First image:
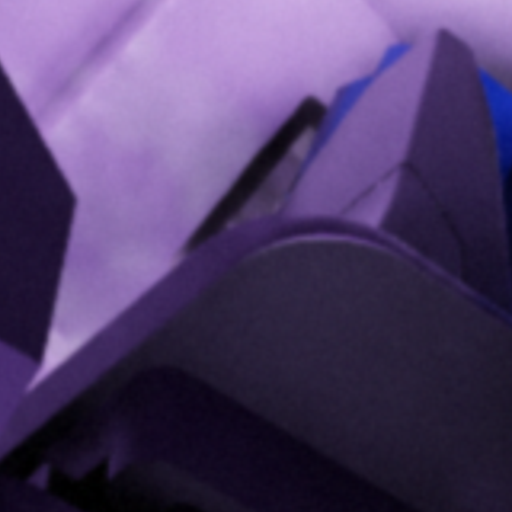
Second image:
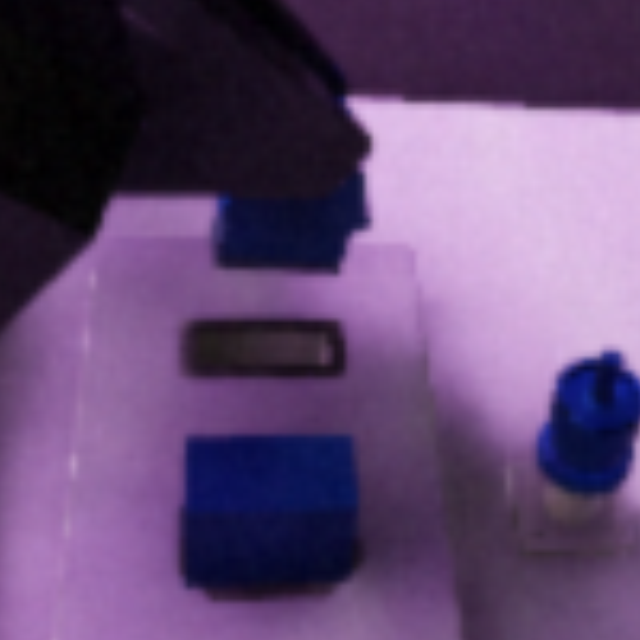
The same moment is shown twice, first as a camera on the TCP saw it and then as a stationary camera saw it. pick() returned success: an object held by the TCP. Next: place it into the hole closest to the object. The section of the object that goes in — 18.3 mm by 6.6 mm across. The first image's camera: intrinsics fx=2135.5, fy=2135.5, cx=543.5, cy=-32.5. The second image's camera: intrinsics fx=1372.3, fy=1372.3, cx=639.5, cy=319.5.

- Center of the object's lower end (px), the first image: [327, 177]
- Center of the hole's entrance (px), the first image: [279, 212]
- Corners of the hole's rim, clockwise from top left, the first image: [311, 121], [355, 168], [245, 306], [198, 259]
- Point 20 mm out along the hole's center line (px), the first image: [374, 219]
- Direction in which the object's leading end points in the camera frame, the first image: [-0.63, 0.24, 0.74]
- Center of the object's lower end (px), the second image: [274, 256]
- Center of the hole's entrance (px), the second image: [262, 347]
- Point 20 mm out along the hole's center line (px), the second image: [265, 251]
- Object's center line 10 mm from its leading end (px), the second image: [290, 203]
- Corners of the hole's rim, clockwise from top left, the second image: [195, 329], [327, 330], [329, 365], [194, 366]
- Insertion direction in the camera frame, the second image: [-0.21, 0.70, 0.68]
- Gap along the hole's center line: 14.8 mm
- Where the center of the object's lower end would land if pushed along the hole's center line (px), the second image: [271, 326]
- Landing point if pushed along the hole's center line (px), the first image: [259, 174]
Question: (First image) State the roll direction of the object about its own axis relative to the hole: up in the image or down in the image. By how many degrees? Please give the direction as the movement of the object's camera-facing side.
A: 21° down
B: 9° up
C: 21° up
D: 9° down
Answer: D
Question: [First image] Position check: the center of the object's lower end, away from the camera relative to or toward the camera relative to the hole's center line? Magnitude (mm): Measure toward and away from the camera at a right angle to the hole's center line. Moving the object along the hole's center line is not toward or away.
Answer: 2.6 mm toward
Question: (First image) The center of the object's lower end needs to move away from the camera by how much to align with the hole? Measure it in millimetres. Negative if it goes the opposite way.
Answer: 2.6
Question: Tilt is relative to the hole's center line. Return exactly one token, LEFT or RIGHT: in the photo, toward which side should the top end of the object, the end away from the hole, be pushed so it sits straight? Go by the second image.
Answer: LEFT
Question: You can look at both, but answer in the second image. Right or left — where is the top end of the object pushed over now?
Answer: It is pushed over to the right.
